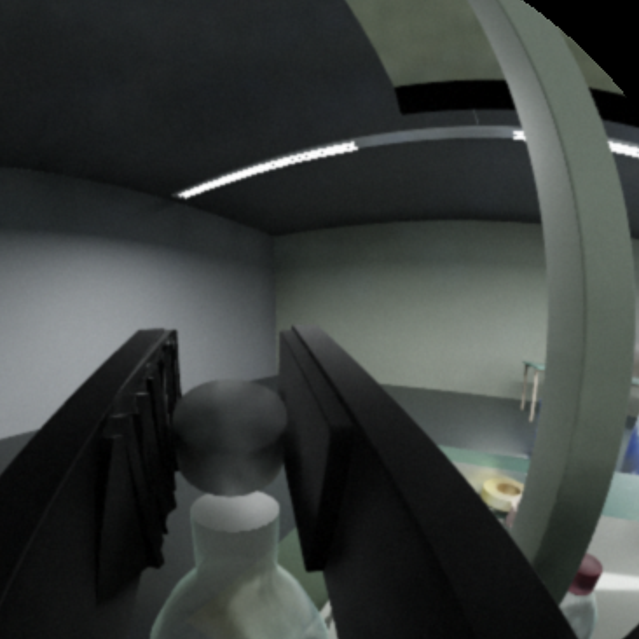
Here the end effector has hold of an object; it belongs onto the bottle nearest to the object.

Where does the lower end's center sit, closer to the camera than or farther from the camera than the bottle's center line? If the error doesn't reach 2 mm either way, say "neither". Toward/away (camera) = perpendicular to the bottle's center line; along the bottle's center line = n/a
neither
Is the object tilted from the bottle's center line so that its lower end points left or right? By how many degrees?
left, 1°
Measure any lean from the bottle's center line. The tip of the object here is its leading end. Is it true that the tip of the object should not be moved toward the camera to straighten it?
No
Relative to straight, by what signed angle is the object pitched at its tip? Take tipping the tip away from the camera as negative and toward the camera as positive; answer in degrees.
-27°
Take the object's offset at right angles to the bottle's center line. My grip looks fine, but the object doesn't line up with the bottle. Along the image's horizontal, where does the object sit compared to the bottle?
To the left of it.
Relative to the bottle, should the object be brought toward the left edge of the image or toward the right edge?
It should be brought toward the right edge.
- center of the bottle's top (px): (234, 507)
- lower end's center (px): (230, 456)
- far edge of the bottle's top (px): (234, 488)
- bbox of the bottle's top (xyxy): [190, 488, 279, 531]
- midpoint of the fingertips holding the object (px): (229, 383)
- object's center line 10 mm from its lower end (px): (229, 424)
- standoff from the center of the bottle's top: 13.7 mm
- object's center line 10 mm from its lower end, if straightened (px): (229, 414)
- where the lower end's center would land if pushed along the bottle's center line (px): (232, 507)
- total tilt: 27°
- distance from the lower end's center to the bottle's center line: 0.7 mm
